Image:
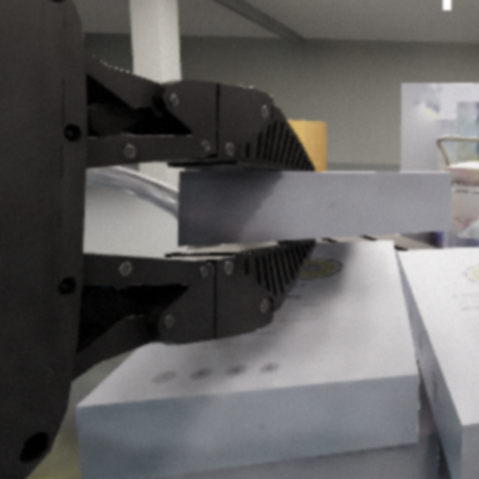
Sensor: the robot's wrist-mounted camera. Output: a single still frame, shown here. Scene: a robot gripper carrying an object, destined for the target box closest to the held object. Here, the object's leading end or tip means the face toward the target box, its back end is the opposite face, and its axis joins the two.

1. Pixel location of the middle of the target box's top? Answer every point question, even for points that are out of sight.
[304, 286]
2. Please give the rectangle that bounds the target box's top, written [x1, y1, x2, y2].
[72, 240, 420, 408]
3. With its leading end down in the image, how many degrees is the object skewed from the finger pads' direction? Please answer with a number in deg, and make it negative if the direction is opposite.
89.9
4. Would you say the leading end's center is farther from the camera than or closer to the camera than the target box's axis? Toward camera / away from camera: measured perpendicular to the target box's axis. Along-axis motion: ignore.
Farther
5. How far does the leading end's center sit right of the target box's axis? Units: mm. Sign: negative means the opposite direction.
7
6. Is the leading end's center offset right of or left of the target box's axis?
Right
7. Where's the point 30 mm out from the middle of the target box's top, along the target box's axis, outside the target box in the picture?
[303, 236]
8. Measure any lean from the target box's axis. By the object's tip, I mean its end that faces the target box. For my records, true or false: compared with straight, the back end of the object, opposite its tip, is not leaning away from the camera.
False
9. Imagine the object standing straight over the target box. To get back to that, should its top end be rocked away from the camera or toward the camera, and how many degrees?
Toward the camera, 10.8 degrees.
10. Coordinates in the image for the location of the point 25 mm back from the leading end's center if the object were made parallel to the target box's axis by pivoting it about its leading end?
[314, 190]
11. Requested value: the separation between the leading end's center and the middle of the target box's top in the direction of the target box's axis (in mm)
28 mm
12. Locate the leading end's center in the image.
[315, 228]
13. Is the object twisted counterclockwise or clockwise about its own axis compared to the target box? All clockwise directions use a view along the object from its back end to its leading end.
Counterclockwise
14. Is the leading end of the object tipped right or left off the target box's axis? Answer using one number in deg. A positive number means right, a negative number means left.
-0.4
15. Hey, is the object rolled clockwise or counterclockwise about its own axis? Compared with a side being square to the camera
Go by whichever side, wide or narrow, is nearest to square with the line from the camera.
Counterclockwise
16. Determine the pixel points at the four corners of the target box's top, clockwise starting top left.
[72, 408], [247, 244], [393, 240], [420, 374]
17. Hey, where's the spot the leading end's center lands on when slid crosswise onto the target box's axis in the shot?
[303, 240]
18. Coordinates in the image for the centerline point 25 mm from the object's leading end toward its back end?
[314, 189]
